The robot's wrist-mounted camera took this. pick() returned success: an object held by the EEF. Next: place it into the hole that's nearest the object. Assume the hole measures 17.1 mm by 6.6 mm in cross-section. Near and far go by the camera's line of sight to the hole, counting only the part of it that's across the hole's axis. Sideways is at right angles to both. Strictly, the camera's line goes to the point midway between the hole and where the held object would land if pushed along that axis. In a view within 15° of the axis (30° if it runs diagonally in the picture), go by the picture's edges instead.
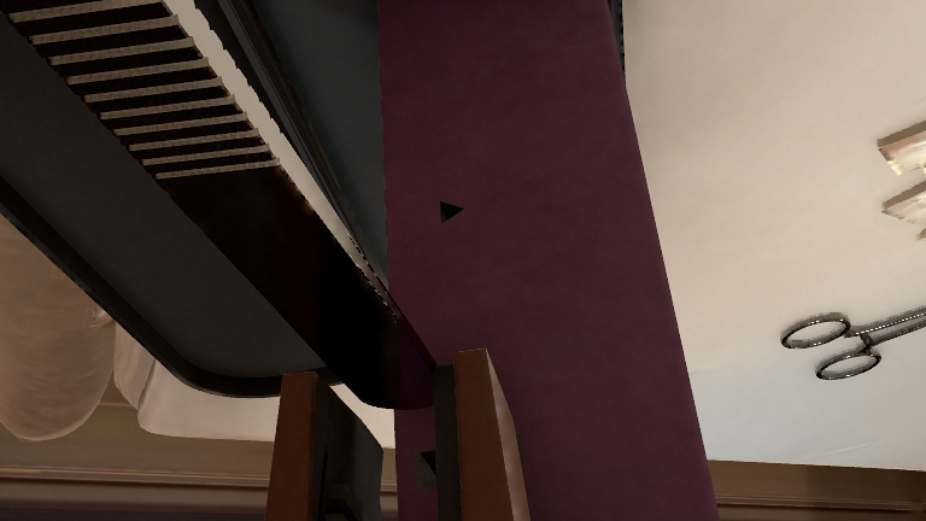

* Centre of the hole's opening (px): (469, 463)
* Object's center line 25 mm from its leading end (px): (368, 346)
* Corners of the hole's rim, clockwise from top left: (420, 451), (515, 438), (519, 474), (422, 488)
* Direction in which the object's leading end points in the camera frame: [0.17, 0.41, 0.90]
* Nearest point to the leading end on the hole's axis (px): (428, 391)
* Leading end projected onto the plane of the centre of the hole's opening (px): (456, 472)
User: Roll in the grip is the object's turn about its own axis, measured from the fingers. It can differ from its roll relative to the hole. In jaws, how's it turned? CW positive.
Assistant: +2.7°
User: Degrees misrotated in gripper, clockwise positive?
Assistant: +2.7°
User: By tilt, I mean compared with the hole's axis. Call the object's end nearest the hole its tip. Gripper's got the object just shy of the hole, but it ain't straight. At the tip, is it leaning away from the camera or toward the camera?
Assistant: Away
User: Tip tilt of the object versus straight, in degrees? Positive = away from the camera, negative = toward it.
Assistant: +5.9°
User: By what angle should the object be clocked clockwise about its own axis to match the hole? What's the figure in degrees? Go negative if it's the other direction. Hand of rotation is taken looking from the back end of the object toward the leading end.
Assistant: -4.0
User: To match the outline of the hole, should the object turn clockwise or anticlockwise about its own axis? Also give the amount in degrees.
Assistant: 4.0° anticlockwise
